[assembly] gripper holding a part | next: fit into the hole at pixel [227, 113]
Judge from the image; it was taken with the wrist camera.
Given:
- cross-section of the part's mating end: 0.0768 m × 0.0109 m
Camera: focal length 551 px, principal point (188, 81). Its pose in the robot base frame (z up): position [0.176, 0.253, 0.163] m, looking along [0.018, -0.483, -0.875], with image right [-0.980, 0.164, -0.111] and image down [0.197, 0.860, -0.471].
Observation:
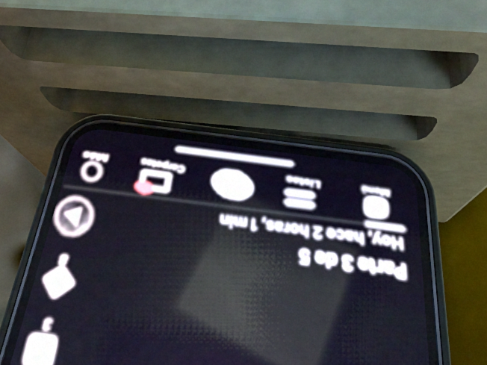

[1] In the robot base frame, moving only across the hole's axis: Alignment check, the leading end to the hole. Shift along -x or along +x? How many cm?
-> 0.3 cm +x

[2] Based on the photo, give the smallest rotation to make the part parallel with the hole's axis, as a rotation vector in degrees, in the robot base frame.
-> [-4, 1, 0]

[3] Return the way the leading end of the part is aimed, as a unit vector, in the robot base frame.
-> [-0.30, -0.95, -0.08]

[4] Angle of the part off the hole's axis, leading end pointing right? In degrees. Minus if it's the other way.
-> 0.2

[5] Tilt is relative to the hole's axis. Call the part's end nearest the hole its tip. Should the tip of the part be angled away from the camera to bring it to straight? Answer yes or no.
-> no

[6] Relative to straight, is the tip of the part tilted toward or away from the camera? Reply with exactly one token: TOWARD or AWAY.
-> AWAY

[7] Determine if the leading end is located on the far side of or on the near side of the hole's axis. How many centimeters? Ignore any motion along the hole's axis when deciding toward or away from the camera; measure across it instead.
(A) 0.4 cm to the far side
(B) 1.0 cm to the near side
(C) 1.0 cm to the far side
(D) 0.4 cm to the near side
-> C

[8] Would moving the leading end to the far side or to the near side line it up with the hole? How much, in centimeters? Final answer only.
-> 1.0 cm to the near side

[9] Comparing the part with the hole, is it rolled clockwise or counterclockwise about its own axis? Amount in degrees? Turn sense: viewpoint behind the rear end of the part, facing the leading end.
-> 5.1° clockwise

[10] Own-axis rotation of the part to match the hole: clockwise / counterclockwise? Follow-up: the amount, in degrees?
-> 5.1° counterclockwise

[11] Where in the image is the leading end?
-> (243, 137)

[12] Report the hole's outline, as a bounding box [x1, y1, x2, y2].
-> [35, 85, 440, 142]

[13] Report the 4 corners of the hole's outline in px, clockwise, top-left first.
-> (35, 85), (440, 117), (424, 142), (55, 110)

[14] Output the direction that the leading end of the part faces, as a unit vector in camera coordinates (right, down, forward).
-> [0.15, -0.84, 0.52]

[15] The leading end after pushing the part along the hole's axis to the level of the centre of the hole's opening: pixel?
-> (243, 134)

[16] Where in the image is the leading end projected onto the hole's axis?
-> (226, 117)
